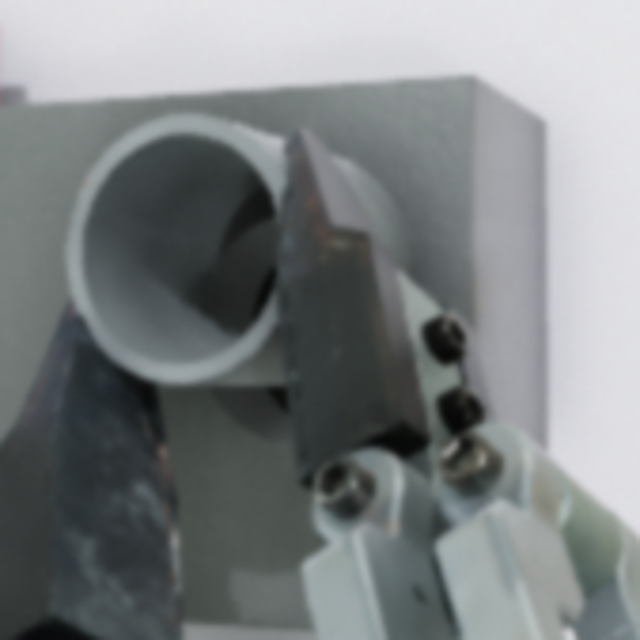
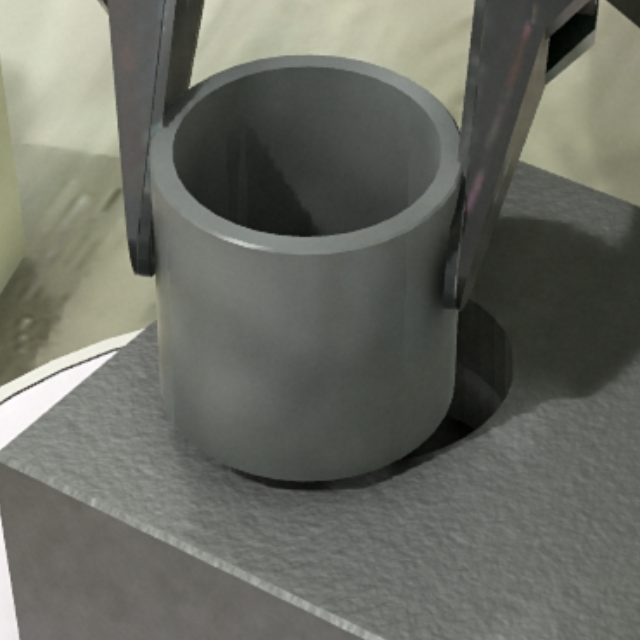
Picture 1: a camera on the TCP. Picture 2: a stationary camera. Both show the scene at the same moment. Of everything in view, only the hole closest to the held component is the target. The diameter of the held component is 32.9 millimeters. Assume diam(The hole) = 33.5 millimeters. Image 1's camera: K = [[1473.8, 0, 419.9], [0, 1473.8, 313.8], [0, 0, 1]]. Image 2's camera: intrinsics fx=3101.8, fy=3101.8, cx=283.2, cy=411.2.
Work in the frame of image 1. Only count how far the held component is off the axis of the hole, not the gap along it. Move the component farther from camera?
Yes
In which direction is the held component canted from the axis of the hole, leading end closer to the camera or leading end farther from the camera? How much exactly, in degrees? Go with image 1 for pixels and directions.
4° closer
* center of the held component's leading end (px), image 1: [303, 269]
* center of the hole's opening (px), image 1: [300, 329]
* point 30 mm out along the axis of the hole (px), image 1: [205, 325]
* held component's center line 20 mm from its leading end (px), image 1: [232, 257]
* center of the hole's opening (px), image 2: [366, 366]
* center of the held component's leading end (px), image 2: [307, 378]
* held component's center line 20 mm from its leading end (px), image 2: [307, 243]
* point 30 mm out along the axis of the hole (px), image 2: [356, 151]
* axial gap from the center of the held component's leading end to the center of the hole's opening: 3.2 mm
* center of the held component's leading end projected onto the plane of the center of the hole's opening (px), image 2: [308, 400]
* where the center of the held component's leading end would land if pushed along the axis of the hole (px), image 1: [312, 270]
